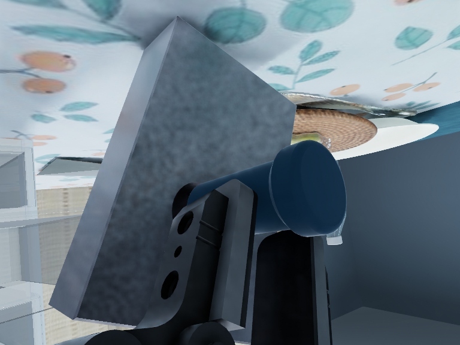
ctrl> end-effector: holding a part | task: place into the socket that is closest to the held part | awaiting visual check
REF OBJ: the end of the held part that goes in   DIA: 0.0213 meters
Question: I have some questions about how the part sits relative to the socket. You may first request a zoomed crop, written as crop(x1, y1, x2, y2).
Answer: crop(120, 40, 380, 300)
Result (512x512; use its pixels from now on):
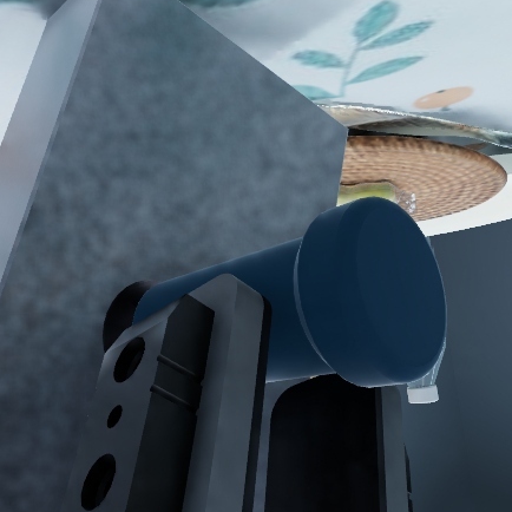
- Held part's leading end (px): (176, 336)
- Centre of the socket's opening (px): (154, 337)
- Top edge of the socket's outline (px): (147, 279)
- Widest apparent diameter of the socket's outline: 117 px
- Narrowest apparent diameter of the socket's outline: 97 px
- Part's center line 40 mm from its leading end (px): (352, 296)
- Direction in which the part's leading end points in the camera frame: [-0.69, 0.23, 0.68]
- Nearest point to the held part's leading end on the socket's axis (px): (175, 334)
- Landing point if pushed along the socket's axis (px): (155, 339)
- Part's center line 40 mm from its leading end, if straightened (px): (339, 315)

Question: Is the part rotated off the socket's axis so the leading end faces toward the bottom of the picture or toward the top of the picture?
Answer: Down

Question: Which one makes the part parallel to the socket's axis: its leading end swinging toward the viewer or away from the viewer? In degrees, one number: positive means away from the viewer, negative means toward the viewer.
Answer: 6

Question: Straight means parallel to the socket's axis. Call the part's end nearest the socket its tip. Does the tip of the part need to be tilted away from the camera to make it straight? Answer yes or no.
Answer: yes

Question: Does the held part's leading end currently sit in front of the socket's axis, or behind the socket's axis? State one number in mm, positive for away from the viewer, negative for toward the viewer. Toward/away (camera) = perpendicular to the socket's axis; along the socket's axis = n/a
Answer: 0.3
